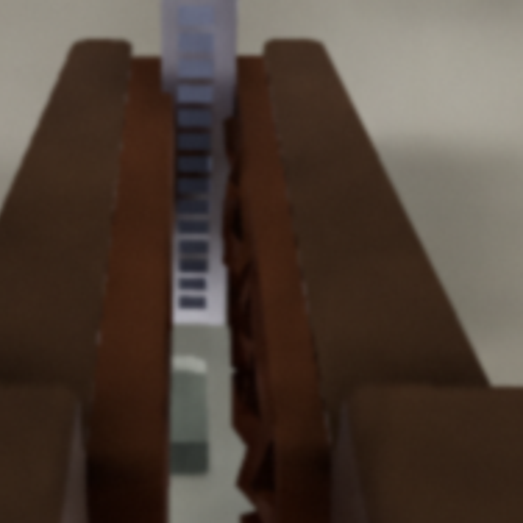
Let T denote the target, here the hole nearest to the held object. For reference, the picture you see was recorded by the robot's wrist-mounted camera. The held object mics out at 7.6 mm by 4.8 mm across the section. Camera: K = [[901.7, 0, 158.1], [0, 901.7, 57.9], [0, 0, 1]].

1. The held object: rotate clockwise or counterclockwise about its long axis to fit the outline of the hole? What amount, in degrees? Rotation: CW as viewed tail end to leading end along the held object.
0 degrees
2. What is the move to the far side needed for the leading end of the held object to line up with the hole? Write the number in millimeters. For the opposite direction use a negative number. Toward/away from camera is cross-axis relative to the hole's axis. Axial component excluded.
-1
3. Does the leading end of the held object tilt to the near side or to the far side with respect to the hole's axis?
near side
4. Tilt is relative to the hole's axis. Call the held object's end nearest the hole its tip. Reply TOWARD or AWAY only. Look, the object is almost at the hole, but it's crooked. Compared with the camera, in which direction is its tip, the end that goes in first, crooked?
TOWARD
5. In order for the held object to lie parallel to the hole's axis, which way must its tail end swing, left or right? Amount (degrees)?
9 degrees left
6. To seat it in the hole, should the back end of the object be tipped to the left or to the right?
left
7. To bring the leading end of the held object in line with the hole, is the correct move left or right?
left
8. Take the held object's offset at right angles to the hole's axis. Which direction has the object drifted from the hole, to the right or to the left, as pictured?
It has drifted to the right.
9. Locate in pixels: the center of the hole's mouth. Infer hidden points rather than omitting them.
(161, 413)
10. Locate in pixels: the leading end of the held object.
(194, 288)
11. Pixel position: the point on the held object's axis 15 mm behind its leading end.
(196, 148)
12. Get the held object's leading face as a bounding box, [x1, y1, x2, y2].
[164, 254, 225, 326]
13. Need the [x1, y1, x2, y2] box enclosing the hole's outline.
[112, 355, 209, 477]
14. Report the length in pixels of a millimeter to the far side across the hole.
10.1
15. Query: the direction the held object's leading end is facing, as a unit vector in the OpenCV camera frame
[0.01, 0.83, 0.55]
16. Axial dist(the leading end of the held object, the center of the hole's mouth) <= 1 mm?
no
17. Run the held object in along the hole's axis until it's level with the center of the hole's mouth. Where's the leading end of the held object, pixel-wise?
(215, 390)
